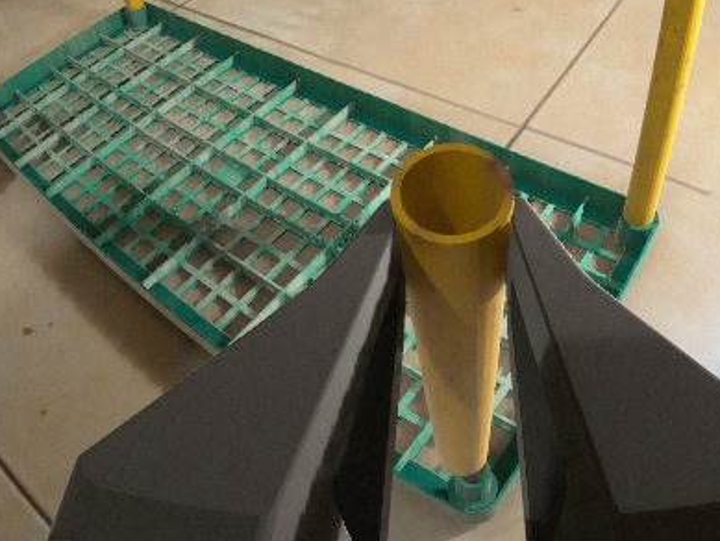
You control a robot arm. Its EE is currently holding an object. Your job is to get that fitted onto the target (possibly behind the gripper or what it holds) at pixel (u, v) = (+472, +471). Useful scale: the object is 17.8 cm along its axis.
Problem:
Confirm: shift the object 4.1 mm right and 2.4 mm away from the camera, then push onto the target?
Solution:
No. Swing the object's top 8.2° away from the camera, pivoting on its lower end. Then make that move, and slide it straight on.
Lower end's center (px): (462, 452)
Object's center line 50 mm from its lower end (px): (460, 419)
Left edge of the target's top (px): (454, 472)
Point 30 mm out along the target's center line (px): (472, 447)
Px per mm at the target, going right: 2.3
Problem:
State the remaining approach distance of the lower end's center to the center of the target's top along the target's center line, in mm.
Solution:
Hard to tell at this size: about 9 to 39 mm. A closer look would settle it.
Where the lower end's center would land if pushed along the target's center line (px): (463, 476)
